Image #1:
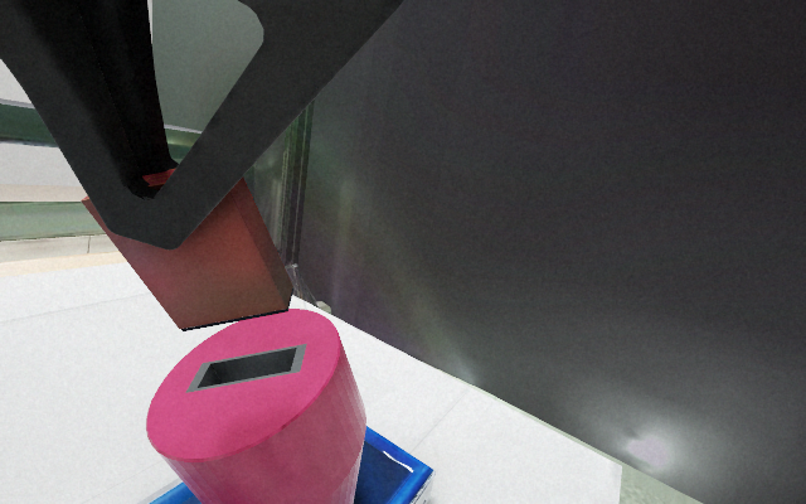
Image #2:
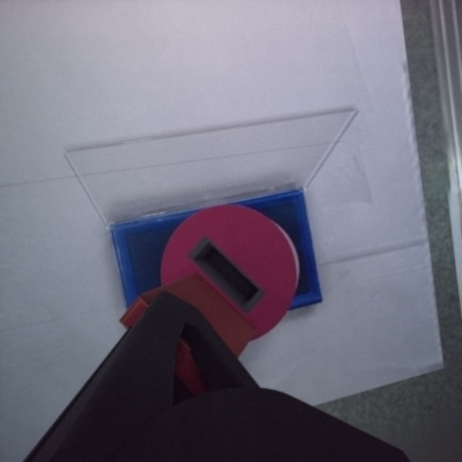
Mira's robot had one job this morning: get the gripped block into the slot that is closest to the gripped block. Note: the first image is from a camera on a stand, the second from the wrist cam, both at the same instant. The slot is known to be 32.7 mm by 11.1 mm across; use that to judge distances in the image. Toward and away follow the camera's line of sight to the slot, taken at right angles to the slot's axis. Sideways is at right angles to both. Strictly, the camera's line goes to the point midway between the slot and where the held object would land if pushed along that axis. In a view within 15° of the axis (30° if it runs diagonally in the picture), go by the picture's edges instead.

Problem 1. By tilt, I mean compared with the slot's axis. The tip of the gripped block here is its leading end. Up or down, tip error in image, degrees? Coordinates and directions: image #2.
Up 4°

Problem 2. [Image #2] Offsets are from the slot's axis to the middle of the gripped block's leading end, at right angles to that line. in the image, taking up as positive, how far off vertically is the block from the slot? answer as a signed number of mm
-11 mm

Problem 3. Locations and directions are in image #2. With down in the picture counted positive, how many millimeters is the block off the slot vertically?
11 mm

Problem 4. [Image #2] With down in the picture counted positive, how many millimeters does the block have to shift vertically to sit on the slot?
-11 mm

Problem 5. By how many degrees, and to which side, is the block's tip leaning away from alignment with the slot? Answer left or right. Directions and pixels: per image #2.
4 degrees, right

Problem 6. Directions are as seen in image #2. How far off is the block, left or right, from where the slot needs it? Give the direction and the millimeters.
4 mm right
